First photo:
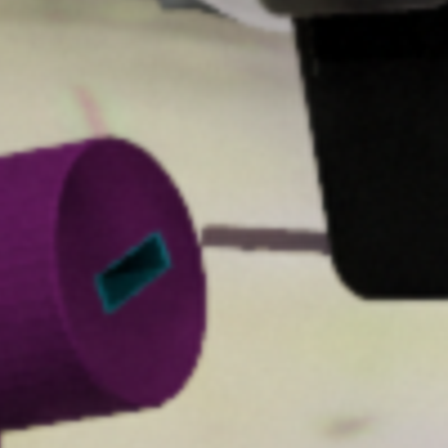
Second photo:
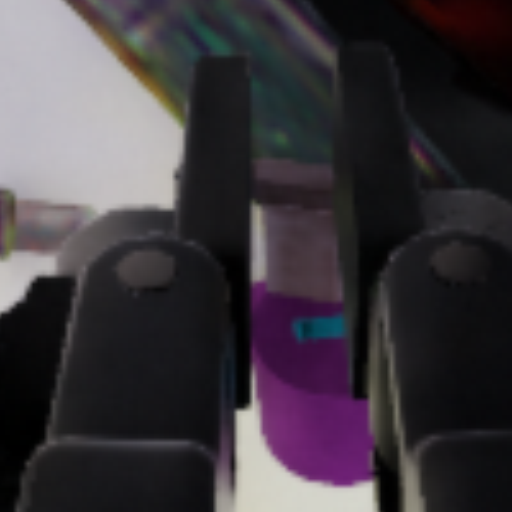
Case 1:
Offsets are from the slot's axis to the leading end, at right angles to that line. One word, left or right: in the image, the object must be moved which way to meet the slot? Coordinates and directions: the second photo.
right

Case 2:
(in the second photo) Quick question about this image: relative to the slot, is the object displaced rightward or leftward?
It's displaced leftward.

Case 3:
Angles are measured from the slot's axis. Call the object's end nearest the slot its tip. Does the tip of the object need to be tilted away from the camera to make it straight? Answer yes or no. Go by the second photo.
yes

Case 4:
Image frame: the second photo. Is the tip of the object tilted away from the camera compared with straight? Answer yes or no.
no

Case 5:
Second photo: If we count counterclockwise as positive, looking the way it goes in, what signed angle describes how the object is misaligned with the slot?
-24°

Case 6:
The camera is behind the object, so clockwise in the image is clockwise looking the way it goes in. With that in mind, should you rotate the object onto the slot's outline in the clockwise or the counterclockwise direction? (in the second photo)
Rotate it in the counterclockwise direction.

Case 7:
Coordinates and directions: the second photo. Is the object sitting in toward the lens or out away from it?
in

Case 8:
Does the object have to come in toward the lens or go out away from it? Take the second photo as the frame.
out

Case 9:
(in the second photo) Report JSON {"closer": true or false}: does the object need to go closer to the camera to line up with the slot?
{"closer": false}

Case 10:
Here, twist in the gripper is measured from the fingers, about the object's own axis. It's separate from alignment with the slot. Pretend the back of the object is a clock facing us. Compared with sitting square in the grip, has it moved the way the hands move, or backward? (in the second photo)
It has moved the way the hands move, 19°.
